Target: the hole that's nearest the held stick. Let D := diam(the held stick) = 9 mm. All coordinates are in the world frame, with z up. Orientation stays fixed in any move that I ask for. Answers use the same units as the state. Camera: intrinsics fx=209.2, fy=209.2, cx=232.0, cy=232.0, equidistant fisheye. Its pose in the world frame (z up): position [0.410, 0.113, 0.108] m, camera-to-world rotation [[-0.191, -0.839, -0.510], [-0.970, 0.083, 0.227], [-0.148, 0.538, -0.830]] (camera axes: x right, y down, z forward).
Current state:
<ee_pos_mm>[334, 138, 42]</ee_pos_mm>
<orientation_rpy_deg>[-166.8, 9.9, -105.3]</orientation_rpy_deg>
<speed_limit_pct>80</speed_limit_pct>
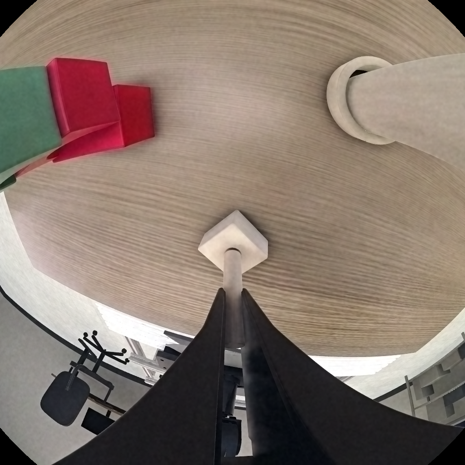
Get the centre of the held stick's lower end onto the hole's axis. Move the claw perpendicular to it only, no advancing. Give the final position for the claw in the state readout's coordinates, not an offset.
[330, 139, 42]

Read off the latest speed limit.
80%
